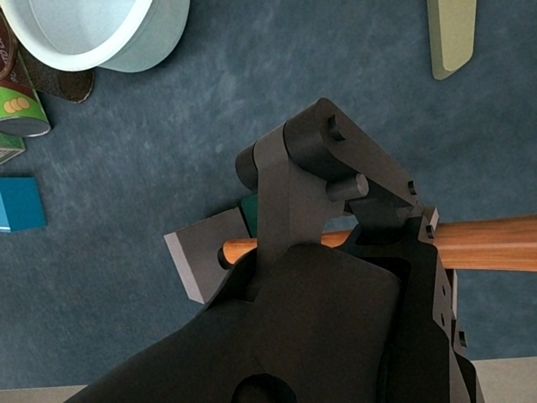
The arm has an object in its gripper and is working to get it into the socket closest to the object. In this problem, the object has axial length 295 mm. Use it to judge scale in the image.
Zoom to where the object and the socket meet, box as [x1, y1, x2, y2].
[180, 180, 280, 280]
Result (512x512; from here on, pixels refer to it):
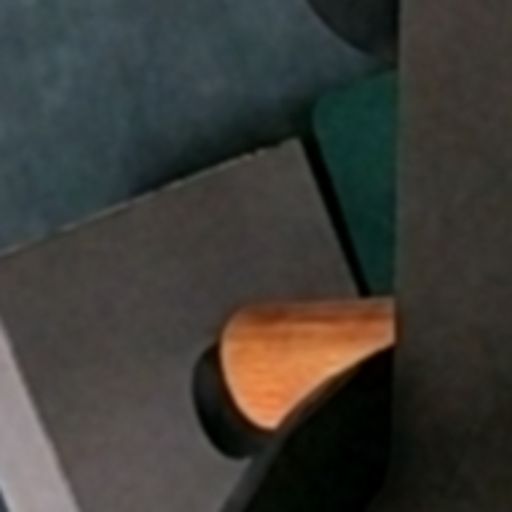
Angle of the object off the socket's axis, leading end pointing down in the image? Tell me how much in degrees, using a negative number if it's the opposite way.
0
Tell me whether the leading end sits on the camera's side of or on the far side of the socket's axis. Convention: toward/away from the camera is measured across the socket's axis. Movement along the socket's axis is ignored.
Camera's side
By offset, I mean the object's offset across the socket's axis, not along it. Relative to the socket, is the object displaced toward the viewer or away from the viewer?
Toward the viewer
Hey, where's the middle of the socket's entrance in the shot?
[234, 399]
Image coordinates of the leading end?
[260, 365]
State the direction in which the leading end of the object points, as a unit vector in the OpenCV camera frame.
[-0.67, 0.20, 0.71]
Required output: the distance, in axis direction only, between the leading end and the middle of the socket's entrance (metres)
0.0191
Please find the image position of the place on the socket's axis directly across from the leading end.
[275, 399]
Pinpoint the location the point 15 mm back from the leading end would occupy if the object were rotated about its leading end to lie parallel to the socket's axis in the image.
[295, 363]
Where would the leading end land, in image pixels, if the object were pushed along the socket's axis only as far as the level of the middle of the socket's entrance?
[219, 368]
